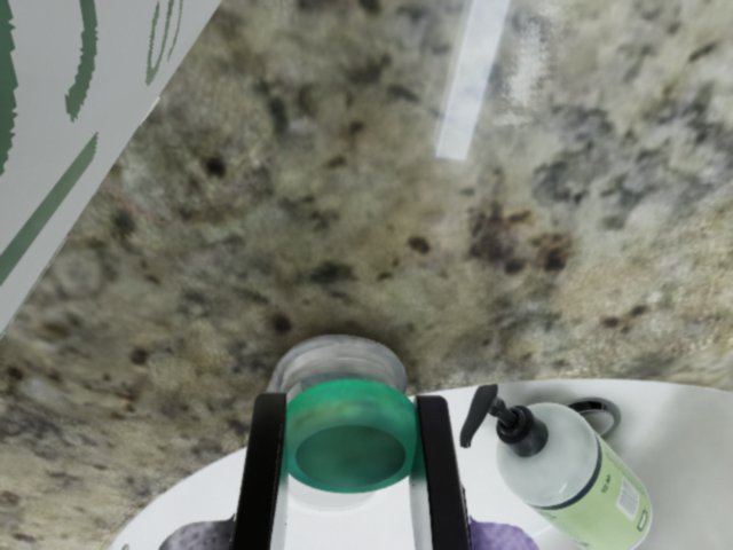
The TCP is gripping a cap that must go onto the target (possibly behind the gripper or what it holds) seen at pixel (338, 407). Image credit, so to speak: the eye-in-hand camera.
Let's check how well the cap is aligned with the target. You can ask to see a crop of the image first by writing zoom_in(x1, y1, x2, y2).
zoom_in(220, 230, 500, 510)
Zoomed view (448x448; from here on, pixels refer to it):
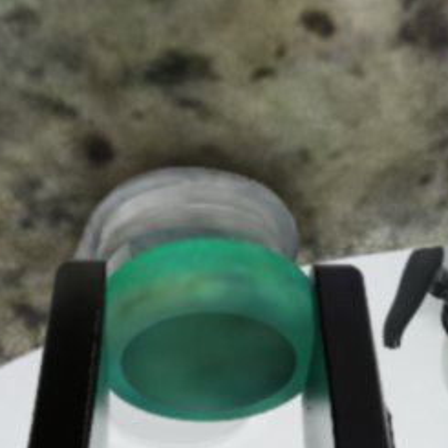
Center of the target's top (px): [190, 284]
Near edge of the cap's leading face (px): [210, 236]
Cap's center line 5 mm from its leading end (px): [208, 338]
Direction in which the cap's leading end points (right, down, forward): [-0.03, -0.64, 0.77]
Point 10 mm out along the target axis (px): [188, 345]
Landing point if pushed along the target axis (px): [208, 292]
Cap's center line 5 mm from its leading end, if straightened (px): [208, 338]
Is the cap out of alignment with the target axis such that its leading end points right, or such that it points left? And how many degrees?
Left, 1 degree
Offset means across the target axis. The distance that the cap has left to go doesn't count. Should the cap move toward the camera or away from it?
toward
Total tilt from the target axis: 1 degree
